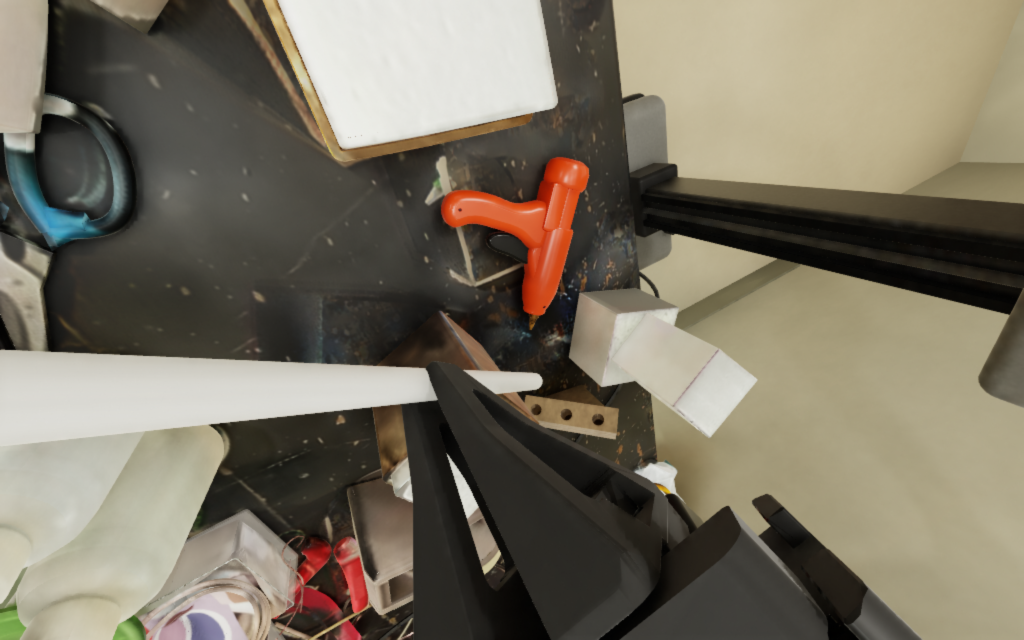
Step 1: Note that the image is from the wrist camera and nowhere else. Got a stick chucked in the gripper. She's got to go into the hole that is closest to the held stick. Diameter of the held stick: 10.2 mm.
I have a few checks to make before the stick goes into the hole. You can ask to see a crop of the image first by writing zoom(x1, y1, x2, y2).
zoom(500, 340, 600, 440)
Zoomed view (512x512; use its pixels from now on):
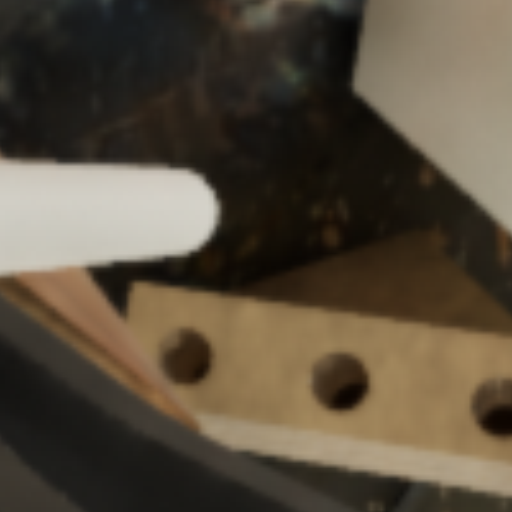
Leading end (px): (178, 211)
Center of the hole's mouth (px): (339, 381)
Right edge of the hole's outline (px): (369, 380)
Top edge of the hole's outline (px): (337, 351)
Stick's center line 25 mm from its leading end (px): (113, 213)
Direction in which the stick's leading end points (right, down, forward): [0.34, 0.15, 0.93]
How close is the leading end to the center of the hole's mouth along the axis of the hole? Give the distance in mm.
Hard to tell when looking along the axis: probably 109 to 146 mm. A look from the side would help.
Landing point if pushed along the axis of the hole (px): (309, 382)
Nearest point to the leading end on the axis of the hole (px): (223, 208)
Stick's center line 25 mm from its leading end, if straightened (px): (137, 158)
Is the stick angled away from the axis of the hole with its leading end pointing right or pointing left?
Right
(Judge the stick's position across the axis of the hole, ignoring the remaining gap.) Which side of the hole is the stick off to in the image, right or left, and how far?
Left, 5.6 mm
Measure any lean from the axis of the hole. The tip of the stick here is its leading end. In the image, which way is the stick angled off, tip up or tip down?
Tip up
